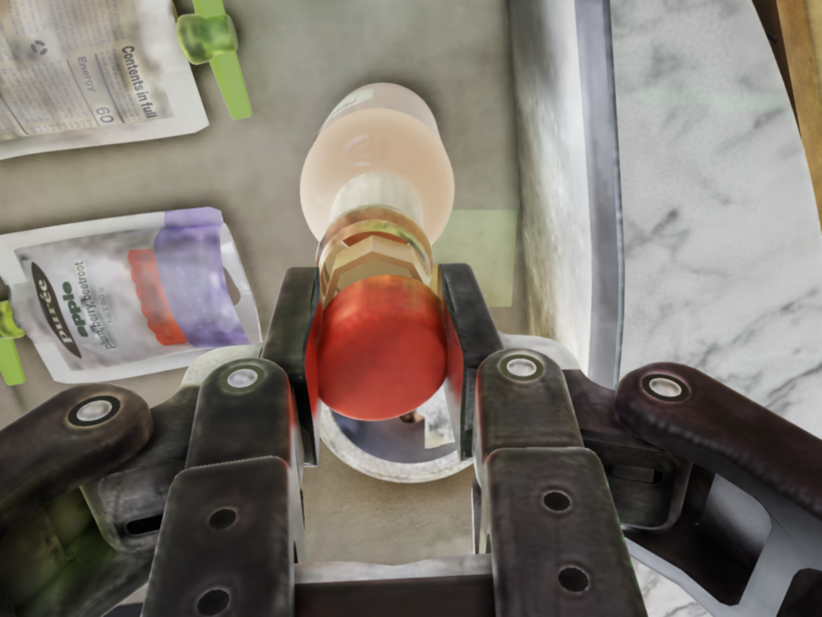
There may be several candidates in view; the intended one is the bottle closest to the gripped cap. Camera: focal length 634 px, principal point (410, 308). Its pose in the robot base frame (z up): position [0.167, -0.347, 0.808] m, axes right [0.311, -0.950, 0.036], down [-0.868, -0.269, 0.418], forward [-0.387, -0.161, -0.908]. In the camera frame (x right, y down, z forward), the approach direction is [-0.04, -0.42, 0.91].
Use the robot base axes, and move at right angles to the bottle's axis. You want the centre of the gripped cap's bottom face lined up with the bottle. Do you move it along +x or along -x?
+x

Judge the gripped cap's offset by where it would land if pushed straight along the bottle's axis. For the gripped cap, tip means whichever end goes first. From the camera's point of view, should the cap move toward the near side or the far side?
Toward the near side.

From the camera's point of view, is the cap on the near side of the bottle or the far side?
The far side.

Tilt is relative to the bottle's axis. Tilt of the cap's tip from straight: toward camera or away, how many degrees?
Toward, 4°

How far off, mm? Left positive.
-0.8 mm

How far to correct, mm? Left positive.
0.8 mm

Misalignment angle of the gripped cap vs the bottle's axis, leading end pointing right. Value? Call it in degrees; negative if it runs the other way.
-4

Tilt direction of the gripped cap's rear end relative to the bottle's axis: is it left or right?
right

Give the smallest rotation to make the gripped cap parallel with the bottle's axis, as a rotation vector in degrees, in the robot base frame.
[-5, 3, 0]

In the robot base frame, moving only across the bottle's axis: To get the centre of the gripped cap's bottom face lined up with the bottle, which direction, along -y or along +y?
+y

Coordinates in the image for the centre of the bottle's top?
(377, 302)

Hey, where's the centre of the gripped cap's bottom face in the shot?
(381, 330)

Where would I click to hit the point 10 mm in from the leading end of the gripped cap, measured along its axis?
(384, 358)

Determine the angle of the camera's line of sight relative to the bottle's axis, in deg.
24

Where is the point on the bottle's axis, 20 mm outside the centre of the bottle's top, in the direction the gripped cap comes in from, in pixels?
(376, 351)

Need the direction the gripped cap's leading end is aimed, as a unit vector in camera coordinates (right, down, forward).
[-0.10, -0.49, 0.87]

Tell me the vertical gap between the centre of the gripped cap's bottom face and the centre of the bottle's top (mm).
1.9

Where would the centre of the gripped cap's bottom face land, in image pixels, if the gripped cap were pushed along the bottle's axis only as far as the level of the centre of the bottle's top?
(381, 326)
